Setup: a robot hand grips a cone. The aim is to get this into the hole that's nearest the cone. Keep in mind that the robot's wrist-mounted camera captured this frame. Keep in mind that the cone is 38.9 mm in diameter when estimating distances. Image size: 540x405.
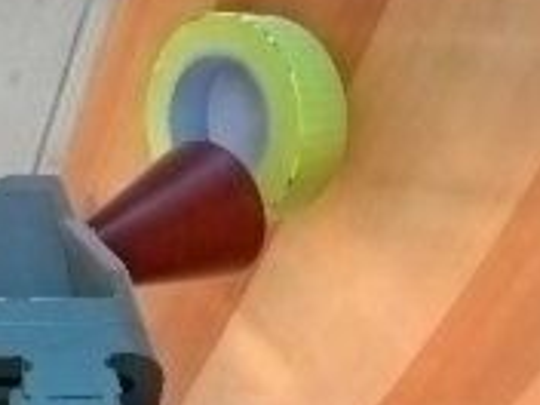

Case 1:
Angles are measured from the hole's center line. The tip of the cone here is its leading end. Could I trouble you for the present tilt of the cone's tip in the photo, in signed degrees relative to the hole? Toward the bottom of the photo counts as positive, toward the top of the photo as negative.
-9°
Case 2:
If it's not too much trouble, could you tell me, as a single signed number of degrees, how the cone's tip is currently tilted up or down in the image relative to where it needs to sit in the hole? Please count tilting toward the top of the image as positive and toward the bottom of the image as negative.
+9°
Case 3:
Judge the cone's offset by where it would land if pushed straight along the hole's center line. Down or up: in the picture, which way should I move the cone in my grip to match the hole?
up
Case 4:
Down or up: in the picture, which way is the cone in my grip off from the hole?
down
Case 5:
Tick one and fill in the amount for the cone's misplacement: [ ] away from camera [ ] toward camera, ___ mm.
Toward camera, 10.1 mm
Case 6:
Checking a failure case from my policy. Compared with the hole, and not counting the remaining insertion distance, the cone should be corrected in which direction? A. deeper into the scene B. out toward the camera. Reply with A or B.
A
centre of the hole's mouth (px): (214, 121)
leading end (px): (208, 209)
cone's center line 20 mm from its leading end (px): (156, 231)
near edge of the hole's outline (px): (265, 111)
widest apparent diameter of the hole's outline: 136 px
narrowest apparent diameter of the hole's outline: 97 px
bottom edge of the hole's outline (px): (223, 189)
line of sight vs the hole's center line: 45 deg
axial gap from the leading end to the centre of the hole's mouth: 16.6 mm
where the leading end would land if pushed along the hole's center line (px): (250, 201)
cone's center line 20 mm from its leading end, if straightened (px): (151, 219)
